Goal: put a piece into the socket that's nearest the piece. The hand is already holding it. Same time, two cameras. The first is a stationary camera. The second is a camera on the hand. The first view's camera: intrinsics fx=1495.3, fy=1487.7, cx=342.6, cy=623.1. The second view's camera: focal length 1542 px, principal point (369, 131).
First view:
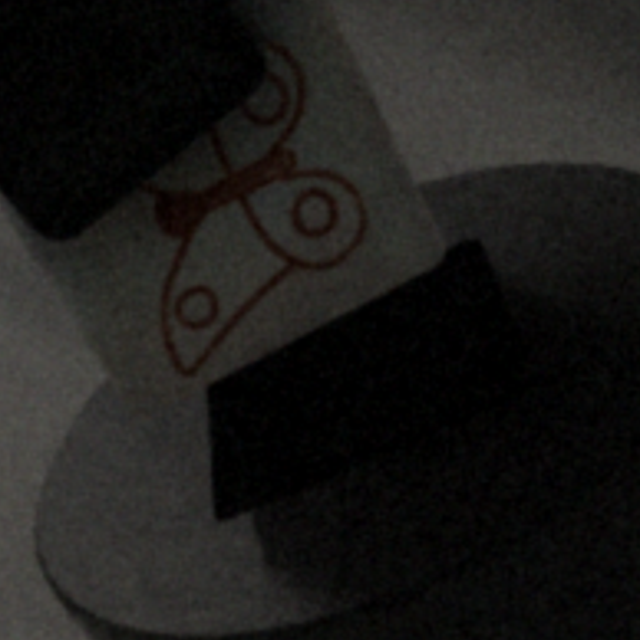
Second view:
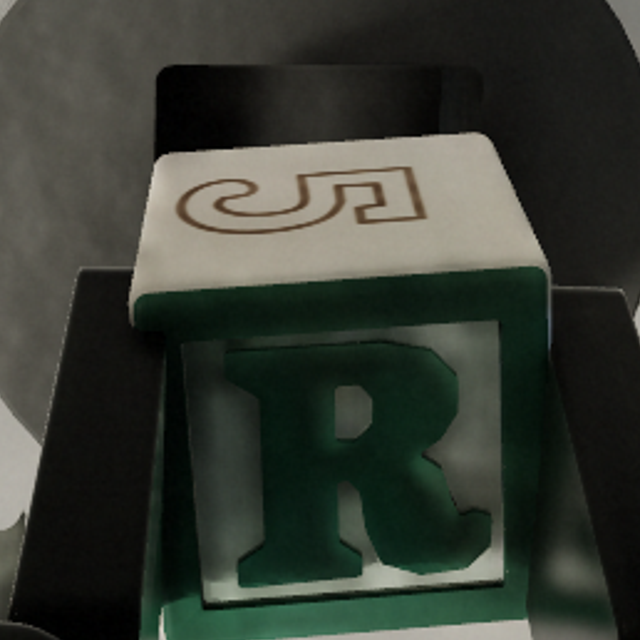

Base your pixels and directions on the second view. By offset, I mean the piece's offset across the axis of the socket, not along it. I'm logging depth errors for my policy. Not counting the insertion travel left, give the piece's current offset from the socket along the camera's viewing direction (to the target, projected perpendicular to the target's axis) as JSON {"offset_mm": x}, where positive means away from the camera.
{"offset_mm": 3.0}
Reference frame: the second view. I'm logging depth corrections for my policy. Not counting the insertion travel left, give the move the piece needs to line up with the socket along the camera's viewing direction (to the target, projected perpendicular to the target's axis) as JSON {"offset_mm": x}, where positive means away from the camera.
{"offset_mm": -3.0}
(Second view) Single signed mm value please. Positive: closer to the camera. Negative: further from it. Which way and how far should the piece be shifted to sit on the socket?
3.0
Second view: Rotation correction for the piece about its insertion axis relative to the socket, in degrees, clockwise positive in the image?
+5
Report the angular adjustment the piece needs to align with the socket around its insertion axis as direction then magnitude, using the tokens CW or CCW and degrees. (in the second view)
CW 5
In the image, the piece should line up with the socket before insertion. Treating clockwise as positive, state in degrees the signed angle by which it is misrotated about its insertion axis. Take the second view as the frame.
-5°
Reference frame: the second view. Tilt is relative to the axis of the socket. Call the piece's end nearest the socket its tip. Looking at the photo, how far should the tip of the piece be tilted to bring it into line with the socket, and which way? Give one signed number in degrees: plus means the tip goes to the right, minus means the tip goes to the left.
-6°
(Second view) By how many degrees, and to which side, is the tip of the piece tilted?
6° to the right
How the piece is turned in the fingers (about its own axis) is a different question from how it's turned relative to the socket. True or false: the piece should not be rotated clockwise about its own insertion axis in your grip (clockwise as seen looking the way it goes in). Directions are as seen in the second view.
False
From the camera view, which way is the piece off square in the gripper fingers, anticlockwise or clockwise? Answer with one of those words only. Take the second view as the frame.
anticlockwise
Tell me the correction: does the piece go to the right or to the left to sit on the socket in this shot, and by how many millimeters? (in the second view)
To the right, 1.1 millimeters
